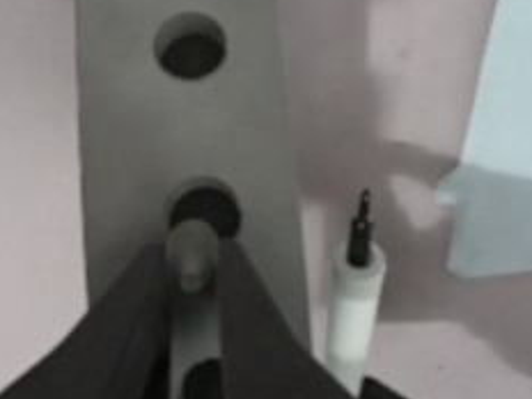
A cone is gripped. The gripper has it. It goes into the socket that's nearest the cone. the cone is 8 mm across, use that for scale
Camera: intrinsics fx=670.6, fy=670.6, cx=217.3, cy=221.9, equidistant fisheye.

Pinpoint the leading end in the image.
(193, 243)

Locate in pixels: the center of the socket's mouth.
(202, 214)

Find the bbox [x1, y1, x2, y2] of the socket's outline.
[162, 176, 242, 254]

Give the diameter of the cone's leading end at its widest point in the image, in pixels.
50 px

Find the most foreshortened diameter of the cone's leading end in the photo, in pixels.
47 px

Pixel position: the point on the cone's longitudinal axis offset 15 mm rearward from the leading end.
(190, 278)

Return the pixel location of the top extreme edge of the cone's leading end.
(193, 219)

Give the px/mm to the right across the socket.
6.2

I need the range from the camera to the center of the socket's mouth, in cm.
10.9 cm

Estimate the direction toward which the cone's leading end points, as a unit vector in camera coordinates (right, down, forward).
[-0.01, -0.30, 0.95]

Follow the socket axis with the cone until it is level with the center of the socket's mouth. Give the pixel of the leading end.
(194, 244)

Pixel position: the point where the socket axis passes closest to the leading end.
(201, 213)

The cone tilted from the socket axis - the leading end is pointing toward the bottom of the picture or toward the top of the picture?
Up

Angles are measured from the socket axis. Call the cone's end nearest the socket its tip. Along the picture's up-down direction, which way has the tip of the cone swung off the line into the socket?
Upward

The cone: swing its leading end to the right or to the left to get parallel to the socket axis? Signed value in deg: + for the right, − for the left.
2

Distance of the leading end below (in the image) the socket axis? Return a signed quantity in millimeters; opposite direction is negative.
4.8
